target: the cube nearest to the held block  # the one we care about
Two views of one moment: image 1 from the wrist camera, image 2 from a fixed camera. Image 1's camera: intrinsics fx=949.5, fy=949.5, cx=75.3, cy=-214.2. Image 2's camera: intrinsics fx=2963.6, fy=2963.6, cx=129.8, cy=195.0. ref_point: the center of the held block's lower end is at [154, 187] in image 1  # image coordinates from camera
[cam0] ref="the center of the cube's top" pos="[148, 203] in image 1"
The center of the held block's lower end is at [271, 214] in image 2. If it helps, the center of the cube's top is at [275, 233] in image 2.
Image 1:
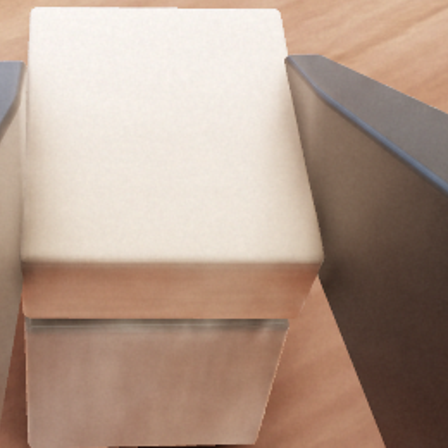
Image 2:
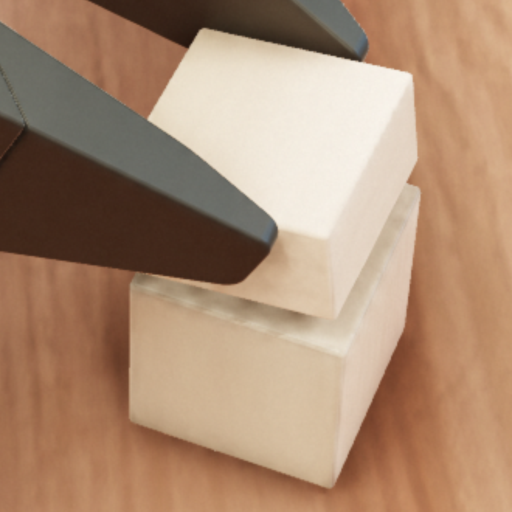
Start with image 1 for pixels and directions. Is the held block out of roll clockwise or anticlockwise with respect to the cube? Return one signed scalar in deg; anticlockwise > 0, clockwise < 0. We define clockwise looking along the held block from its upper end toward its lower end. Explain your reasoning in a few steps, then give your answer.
Across its lower end, its midline runs from [28, 186] to [279, 188]
Matched to the cube, that would run from [28, 189] to [279, 186]
So it's rolled about 1° clockwise
Answer: -1
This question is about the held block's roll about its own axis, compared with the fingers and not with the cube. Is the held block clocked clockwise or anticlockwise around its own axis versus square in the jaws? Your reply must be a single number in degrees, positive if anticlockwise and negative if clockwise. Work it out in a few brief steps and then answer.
Across its lower end, its midline runs from [28, 186] to [279, 188]
Square in the fingers, that would run from [28, 190] to [279, 184]
So it's rolled about 2° clockwise
Answer: -2
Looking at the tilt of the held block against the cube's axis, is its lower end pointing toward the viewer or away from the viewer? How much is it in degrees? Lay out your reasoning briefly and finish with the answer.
If it were straight, the held block would be seen about 33° from end-on
It's seen about 25° from end-on
Its upper end leans 33 - 25 = 8° toward the viewer, so its lower end points away from the viewer
Answer: away, 8°
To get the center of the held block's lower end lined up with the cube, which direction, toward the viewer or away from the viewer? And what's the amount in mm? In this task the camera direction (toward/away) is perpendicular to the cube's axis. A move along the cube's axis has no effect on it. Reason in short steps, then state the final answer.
Image 1: lower end at [154, 187], cube at [148, 203]
Image 2: lower end at [271, 214], cube at [275, 233]
Let g be the gap along the axis, d the offset away from image 1's camera, and s the offset to the right in image 1
s ≈ 0.4 mm
In image 1 it looks 1.8 mm out along the axis: 0.53 g + 0.85 d = 1.8
In image 2 it looks 2.4 mm out along the axis: 0.62 g - 0.4 d - 0.67 s = 2.4
Solving: g = 4.0 mm, d = -0.4 mm
Answer: away, 0.4 mm
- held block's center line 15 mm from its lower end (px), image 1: [162, 122]
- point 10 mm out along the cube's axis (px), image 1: [155, 152]
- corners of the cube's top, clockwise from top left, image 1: [30, 98], [248, 100], [293, 332], [23, 331]
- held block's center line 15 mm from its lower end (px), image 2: [261, 129]
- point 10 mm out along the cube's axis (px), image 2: [277, 183]
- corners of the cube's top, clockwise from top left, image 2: [209, 119], [423, 185], [346, 355], [123, 283]
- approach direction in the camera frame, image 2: [0.01, 0.63, 0.78]
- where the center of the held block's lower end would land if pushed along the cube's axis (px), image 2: [270, 234]
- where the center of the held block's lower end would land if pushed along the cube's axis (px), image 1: [151, 207]
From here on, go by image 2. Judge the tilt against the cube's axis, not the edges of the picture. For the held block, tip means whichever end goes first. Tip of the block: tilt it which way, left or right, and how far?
6° to the left
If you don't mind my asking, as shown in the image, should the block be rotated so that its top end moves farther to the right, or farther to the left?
Its top end should move 6° farther to the right.
